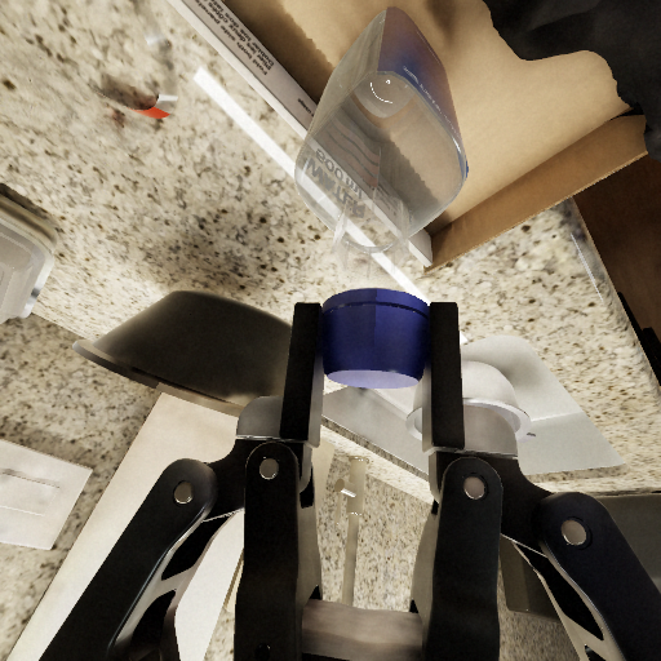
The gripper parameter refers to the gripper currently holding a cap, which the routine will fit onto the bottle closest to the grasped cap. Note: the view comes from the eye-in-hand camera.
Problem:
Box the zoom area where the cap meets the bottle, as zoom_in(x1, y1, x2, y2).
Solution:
zoom_in(250, 160, 530, 440)
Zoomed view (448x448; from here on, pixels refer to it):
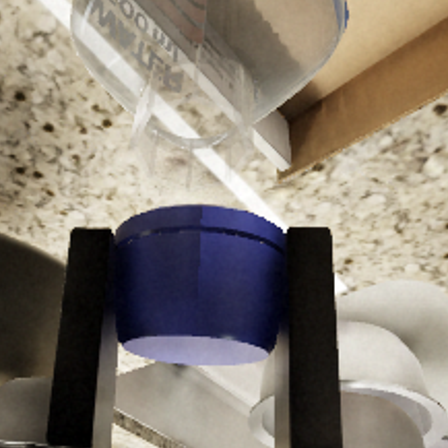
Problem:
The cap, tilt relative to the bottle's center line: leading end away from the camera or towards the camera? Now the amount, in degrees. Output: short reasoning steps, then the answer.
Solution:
If it were straight, the cap would be seen about 48° from end-on
It's seen about 67° from end-on
Its back end leans 67 - 48 = 19° away from the camera, so its leading end points towards the camera
Final answer: 19° towards
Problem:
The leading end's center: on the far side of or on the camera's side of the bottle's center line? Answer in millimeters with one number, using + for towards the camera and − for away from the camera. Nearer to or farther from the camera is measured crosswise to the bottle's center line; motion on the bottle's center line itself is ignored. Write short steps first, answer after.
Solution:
Leading end at [198, 238], bottle at [190, 148]
Gap along the axis ≈ 24.1 mm
Pushed straight on, it lands at [205, 153]
Its miss has a component of 4.4 px away from the camera
Scale that way ≈ 3.74 px/mm
Offset = 4.4 / 3.74 = 1.2 mm
Final answer: -1.2
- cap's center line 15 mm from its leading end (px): [195, 316]
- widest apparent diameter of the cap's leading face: 173 px
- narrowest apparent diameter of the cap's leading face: 67 px
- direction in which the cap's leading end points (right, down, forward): [0.09, -0.94, 0.32]
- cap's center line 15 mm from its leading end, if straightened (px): [194, 303]
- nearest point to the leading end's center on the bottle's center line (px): [182, 232]
